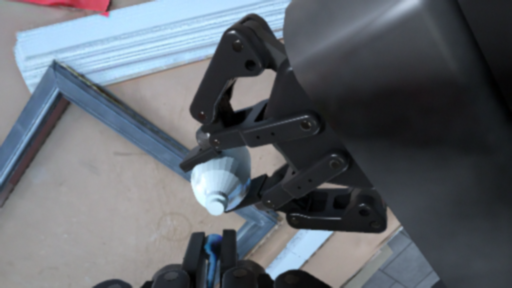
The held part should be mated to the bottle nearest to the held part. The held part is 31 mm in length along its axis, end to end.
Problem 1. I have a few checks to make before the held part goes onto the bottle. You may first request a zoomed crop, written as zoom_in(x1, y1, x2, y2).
zoom_in(140, 158, 270, 288)
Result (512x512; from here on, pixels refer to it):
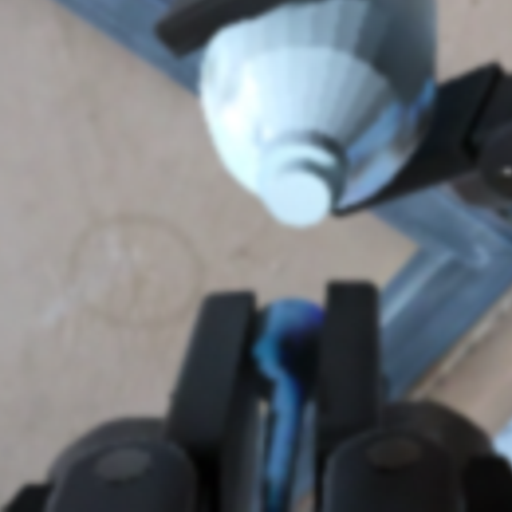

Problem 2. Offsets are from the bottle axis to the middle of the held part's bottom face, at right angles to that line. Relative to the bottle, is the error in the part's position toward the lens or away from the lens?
Away from the lens

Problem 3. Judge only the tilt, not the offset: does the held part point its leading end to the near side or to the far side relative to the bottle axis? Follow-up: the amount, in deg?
Far side, 4.3°

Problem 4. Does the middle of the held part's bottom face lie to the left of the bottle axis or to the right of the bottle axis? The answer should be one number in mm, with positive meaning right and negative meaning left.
2

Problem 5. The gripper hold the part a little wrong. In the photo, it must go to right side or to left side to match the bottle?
Left side

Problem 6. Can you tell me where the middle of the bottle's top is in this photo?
(298,199)

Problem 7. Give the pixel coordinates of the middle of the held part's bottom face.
(292,343)

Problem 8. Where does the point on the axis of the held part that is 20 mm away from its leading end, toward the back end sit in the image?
(278,445)

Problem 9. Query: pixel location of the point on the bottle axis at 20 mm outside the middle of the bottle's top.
(287,283)

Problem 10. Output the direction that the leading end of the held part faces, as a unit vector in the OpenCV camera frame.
[-0.05, -0.27, 0.96]

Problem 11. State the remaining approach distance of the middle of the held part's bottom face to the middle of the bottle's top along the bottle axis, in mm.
20 mm

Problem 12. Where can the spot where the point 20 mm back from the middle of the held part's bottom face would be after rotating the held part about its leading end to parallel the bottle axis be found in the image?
(278,455)

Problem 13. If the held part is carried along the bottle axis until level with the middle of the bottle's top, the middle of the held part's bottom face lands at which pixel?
(303,254)
